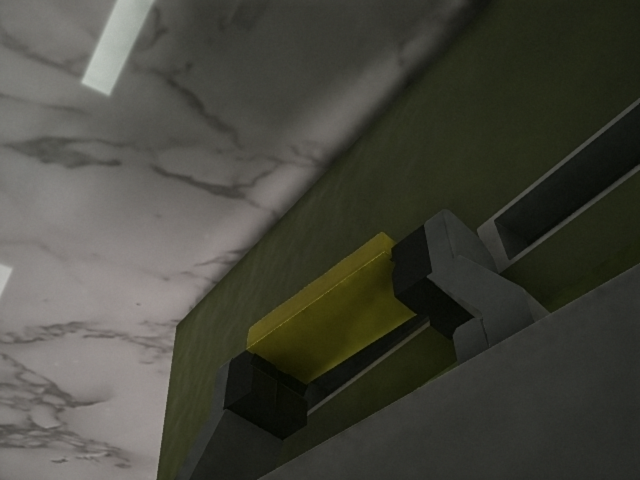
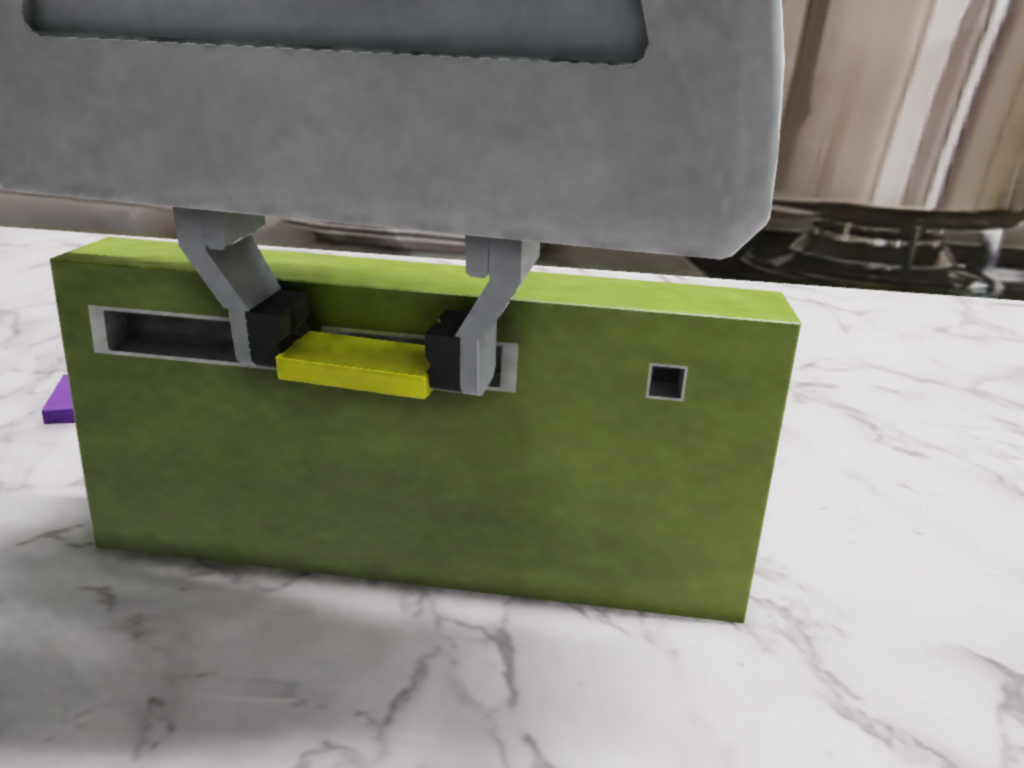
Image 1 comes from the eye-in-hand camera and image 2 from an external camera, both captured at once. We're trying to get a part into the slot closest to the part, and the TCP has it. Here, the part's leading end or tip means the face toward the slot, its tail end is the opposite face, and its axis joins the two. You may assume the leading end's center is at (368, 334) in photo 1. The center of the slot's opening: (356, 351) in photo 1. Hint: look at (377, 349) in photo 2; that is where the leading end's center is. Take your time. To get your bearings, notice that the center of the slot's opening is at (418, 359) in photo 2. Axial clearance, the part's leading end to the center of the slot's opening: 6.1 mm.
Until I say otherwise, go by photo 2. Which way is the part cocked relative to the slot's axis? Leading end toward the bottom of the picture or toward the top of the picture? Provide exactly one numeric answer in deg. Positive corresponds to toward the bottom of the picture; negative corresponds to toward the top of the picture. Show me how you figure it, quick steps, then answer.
Leading end at (377, 349)
10 mm back along its center line: (363, 364)
If it were straight, that would be at (367, 361)
The difference has a component of 2.4 px toward the bottom of the picture
At about 3.41 px/mm, that's 2.4 / 3.41 = 0.7 mm
Its tail end leans asin(0.7 / 10) = 4° that way, so its leading end points toward the top of the picture
Answer: -4

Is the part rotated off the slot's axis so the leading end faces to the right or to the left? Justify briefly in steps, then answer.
Leading end at (377, 349)
10 mm back along its center line: (363, 364)
If it were straight, that would be at (367, 361)
The difference has a component of 4.5 px to the left
At about 3.53 px/mm, that's 4.5 / 3.53 = 1.3 mm
Its tail end leans asin(1.3 / 10) = 7° that way, so its leading end points to the right
Answer: right

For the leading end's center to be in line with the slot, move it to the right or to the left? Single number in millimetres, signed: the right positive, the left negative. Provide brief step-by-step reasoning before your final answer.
Leading end at (377, 349), slot at (418, 359)
Gap along the axis ≈ 6.1 mm
Pushed straight in, it lands at (382, 342)
Its miss has a component of 34.7 px to the left
Scale that way ≈ 3.34 px/mm
Offset = 34.7 / 3.34 = 10.4 mm
Answer: 10.4

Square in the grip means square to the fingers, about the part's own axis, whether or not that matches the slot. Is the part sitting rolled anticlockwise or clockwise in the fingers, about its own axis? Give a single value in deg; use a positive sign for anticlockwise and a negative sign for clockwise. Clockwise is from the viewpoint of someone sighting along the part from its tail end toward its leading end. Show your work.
Across its leading end, its midline runs from (308, 341) to (448, 359)
Square in the fingers, that would run from (308, 341) to (448, 359)
So it's rolled about 0°
Answer: 0

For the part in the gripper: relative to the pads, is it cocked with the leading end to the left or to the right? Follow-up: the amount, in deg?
0°

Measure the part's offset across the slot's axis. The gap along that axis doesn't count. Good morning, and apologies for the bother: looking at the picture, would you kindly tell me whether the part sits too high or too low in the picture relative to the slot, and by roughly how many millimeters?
Too high, by 4.6 mm

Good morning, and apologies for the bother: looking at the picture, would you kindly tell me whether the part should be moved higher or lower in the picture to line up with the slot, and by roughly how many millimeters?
Lower, by 4.6 mm
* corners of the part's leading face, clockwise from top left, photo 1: (304, 364), (438, 277), (442, 298), (304, 386)
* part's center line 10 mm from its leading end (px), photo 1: (339, 313)
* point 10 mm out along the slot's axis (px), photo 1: (326, 337)
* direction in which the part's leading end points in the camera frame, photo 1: [0.70, 0.54, 0.46]
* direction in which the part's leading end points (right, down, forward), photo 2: [0.25, -0.43, 0.87]
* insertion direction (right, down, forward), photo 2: [0.12, -0.37, 0.92]
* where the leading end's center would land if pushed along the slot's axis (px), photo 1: (387, 343)

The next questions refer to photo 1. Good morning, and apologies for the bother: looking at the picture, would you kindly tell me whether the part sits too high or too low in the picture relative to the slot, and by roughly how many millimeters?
Too high, by 5.0 mm

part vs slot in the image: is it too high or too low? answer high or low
high
